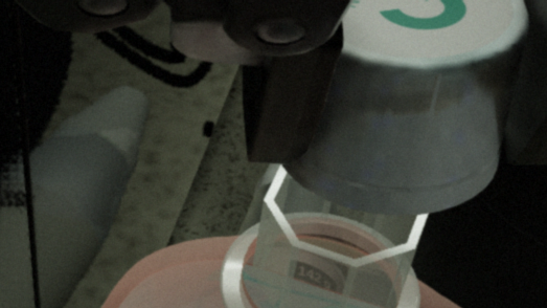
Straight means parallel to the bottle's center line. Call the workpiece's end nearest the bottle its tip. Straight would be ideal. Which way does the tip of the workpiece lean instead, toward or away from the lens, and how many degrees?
Toward the lens, 8°
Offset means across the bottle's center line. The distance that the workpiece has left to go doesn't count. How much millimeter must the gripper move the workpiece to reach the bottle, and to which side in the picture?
3.0 mm to the left
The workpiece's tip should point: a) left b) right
a
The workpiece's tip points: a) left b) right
b
